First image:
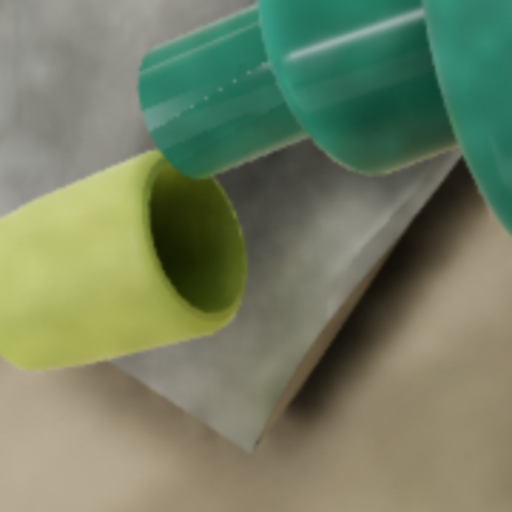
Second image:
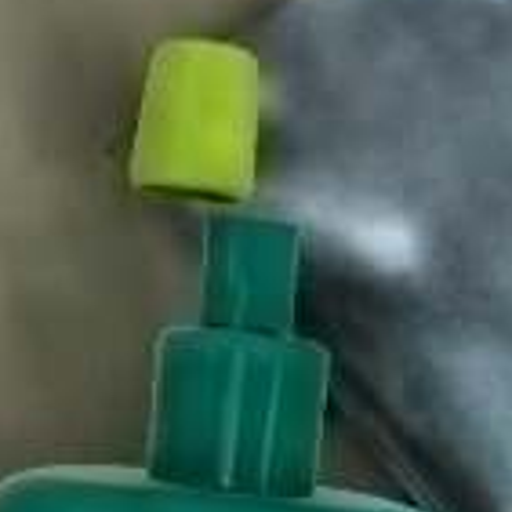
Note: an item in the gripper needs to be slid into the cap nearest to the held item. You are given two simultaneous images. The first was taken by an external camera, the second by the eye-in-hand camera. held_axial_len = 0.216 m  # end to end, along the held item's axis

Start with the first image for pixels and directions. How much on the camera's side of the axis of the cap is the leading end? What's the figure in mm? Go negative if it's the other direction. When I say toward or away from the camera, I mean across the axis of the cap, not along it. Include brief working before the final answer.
The first image: leading end at [180, 112], cap at [195, 237]
The second image: leading end at [252, 222], cap at [189, 193]
Let g be the gap along the axis, d the offset away from the first image's camera, and s the offset downward in the first image
s ≈ -7.6 mm
In the first image it looks 1.4 mm out along the axis: 0.84 g + 0.54 d + 0.01 s = 1.4
In the second image it looks 1.8 mm out along the axis: 0.99 g + 0.09 d + 0.05 s = 1.8
Solving: g = 2.3 mm, d = -0.8 mm
So: 0.8
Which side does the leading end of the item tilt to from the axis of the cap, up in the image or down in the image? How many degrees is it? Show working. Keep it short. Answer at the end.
Leading end at [180, 112]
10 mm back along its center line: [312, 58]
If it were straight, that would be at [313, 67]
The difference has a component of 9.1 px up in the image
At about 16.65 px/mm, that's 9.1 / 16.65 = 0.5 mm
Its tail end leans asin(0.5 / 10) = 3° that way, so its leading end points down in the image
So: 3° down
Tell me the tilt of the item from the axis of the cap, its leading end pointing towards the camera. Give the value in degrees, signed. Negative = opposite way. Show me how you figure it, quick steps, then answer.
If it were straight, the item would be seen about 57° from end-on
It's seen about 59° from end-on
Its tail end leans 59 - 57 = 2° farther from the camera, so its leading end points closer to the camera
So: 2
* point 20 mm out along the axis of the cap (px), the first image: [464, 151]
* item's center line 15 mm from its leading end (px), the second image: [240, 378]
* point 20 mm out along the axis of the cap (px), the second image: [162, 393]
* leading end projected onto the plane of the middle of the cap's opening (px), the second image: [255, 199]
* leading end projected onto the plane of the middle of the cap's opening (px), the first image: [150, 123]
